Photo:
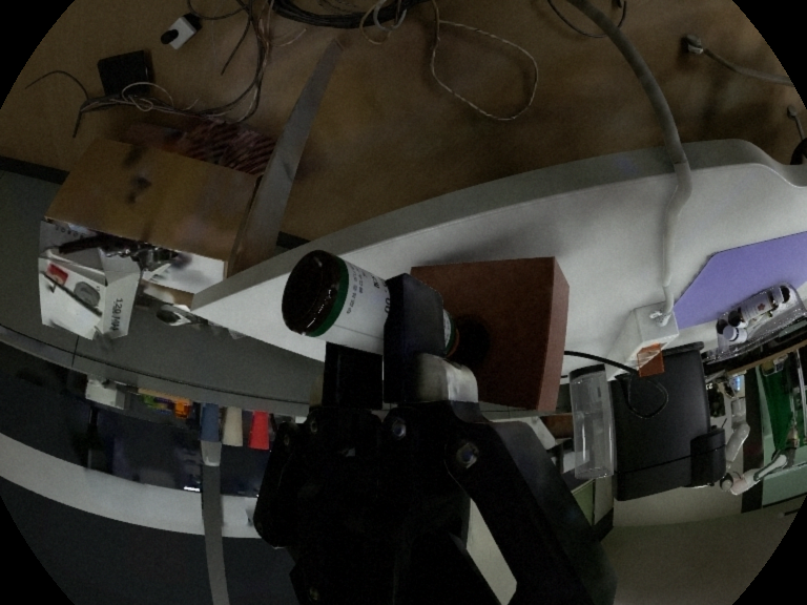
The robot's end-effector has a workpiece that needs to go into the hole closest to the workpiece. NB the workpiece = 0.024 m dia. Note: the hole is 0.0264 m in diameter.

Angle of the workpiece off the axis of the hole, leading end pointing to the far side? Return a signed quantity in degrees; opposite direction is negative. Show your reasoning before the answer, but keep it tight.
Leading end at (443, 340)
50 mm back along its center line: (356, 308)
If it were straight, that would be at (357, 303)
The difference has a component of 1.3 px to the near side
At about 1.99 px/mm, that's 1.3 / 1.99 = 0.7 mm
Its rear end leans asin(0.7 / 50) = 1° that way, so its leading end points to the far side
Answer: 1

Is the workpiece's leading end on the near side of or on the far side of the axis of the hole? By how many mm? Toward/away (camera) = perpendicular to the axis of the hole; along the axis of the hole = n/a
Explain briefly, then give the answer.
Leading end at (443, 340), hole at (464, 344)
Gap along the axis ≈ 26.1 mm
Pushed straight in, it lands at (470, 351)
Its miss has a component of 8.1 px to the near side
Scale that way ≈ 1.71 px/mm
Offset = 8.1 / 1.71 = 4.7 mm
Answer: Near side, 4.7 mm

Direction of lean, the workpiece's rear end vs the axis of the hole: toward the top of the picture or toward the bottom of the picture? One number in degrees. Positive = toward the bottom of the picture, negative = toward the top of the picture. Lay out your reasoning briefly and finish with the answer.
Leading end at (443, 340)
50 mm back along its center line: (356, 308)
If it were straight, that would be at (357, 303)
The difference has a component of 5.0 px toward the bottom of the picture
At about 3.22 px/mm, that's 5.0 / 3.22 = 1.6 mm
Its rear end leans asin(1.6 / 50) = 2° that way, so its leading end points toward the top of the picture
Answer: 2

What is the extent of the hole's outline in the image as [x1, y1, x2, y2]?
[442, 319, 488, 369]

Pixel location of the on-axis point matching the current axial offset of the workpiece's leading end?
(437, 331)
